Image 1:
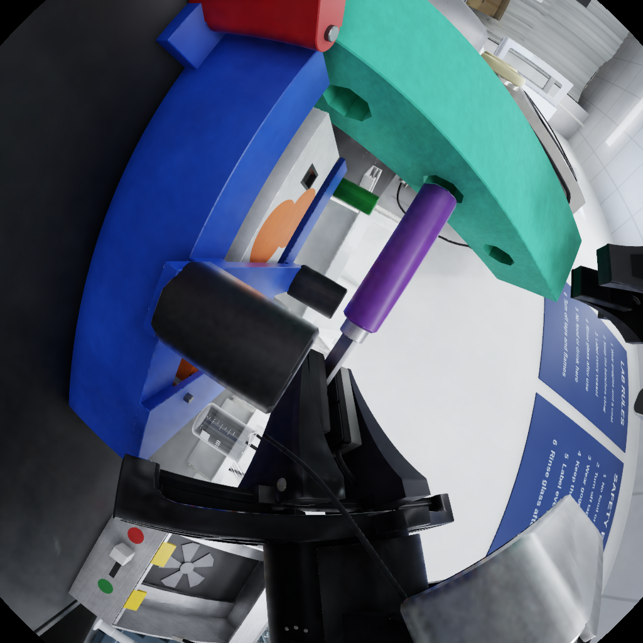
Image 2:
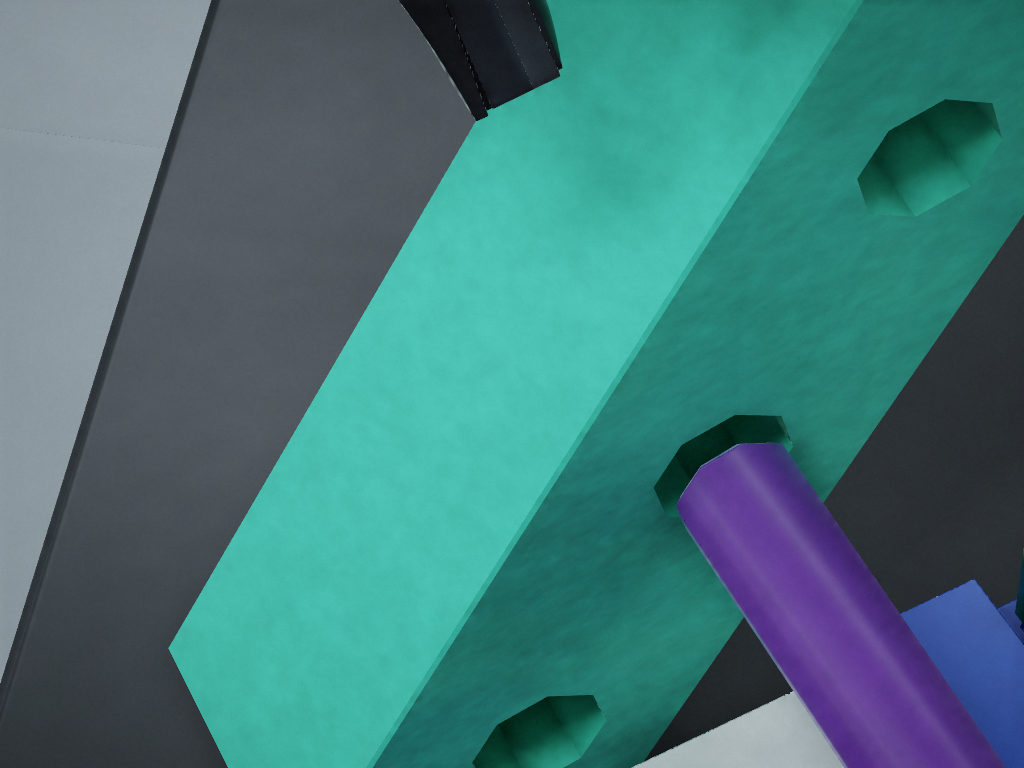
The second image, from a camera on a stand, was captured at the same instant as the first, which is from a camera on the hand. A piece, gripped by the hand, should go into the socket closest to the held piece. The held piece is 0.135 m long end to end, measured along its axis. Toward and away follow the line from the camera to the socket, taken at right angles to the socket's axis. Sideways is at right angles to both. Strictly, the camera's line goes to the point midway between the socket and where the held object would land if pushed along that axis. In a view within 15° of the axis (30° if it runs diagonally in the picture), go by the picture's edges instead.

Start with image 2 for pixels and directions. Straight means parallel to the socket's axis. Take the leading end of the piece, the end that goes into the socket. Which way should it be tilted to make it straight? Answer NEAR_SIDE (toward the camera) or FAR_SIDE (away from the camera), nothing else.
FAR_SIDE

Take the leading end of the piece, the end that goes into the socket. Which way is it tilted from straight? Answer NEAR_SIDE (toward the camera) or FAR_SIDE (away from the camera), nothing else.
NEAR_SIDE

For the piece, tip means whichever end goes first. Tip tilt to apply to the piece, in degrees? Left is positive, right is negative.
-2°

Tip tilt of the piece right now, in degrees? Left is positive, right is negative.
+2°

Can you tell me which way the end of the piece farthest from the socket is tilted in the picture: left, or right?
Right
